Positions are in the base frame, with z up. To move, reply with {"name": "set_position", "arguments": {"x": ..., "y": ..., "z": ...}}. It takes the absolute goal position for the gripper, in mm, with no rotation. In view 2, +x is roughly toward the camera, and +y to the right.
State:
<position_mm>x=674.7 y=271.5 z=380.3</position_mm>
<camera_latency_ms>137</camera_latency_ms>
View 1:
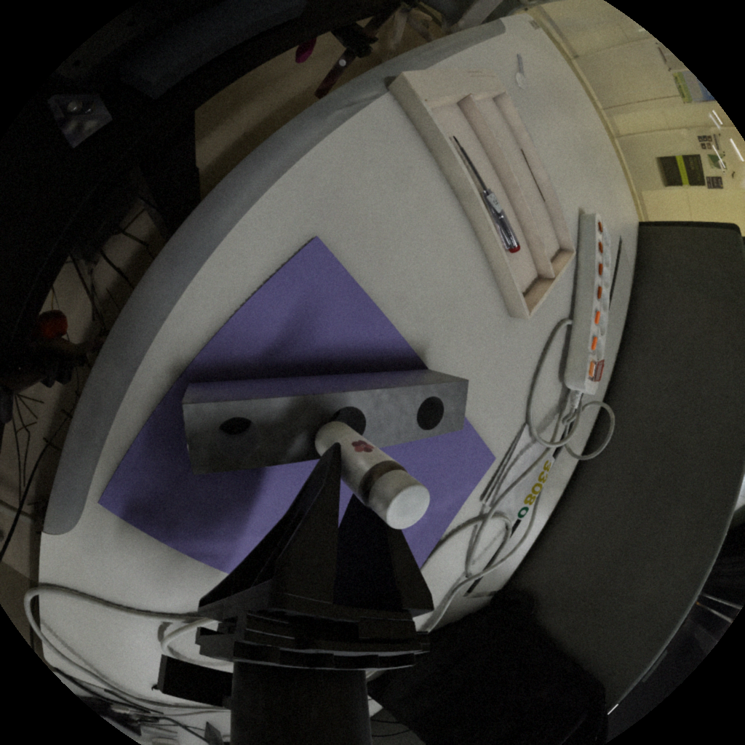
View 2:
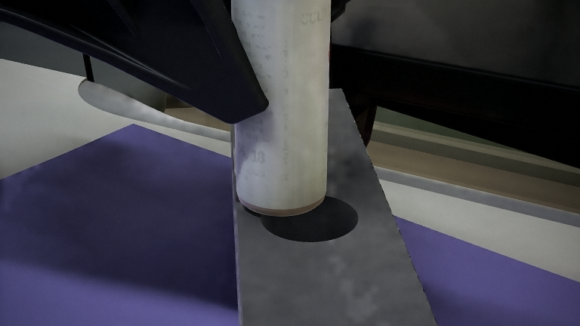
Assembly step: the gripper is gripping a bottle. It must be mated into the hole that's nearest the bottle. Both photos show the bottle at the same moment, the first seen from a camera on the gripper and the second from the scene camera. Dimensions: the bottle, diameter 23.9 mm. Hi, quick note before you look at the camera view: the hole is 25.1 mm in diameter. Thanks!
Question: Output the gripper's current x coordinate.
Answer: 674.7 mm
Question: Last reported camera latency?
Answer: 137 ms
